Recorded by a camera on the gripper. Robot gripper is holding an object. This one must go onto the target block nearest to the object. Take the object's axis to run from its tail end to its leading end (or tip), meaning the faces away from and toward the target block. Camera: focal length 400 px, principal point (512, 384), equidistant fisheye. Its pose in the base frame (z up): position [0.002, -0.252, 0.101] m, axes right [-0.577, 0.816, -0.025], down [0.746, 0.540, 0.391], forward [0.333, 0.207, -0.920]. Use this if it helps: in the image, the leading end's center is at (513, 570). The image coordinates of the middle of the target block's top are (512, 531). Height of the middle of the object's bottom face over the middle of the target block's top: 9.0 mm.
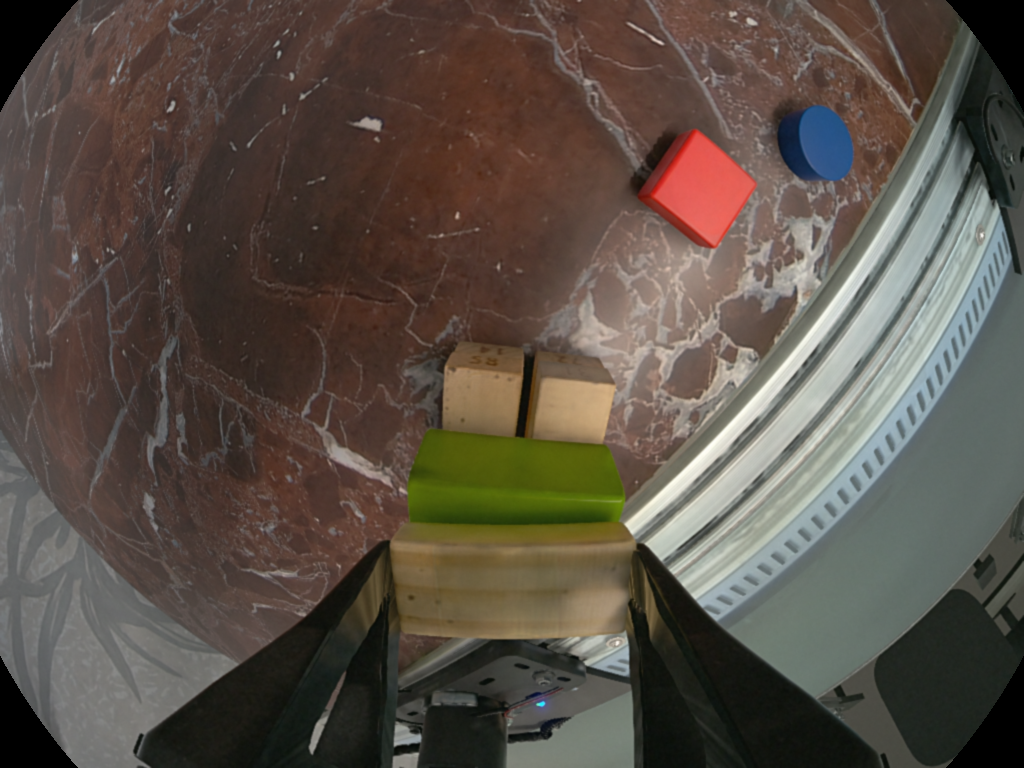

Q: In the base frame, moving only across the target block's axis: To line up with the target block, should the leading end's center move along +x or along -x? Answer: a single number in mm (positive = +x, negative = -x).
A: -5
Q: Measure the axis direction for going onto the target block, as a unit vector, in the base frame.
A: [0.00, 0.00, -1.00]
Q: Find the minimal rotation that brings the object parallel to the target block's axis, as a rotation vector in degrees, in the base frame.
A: [-12, 18, 0]
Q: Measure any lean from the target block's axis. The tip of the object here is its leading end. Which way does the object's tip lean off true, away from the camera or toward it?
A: Away
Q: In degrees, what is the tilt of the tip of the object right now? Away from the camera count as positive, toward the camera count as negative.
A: +21°
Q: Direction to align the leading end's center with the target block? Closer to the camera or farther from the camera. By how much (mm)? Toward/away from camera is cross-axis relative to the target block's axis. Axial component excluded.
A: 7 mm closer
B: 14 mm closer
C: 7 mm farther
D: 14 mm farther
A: A
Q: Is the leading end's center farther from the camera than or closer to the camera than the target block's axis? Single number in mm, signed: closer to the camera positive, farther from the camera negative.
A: -7
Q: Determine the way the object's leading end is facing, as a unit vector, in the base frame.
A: [0.30, 0.21, -0.93]
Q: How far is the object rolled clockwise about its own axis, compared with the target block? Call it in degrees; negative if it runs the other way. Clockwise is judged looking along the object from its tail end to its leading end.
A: -7
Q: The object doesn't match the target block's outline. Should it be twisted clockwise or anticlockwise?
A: clockwise
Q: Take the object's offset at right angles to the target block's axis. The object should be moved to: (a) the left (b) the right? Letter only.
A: a
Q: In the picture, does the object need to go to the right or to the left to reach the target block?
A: It needs to go to the left.
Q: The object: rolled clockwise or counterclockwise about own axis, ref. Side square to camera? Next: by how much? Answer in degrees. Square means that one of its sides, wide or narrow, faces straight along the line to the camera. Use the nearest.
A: 2° counterclockwise
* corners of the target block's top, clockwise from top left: (405, 479), (628, 499), (603, 569), (410, 553)
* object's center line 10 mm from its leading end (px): (513, 588)
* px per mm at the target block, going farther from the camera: 2.5
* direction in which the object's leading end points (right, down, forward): [0.02, -0.03, 1.00]
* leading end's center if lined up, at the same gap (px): (511, 554)
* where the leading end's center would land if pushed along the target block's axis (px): (514, 547)
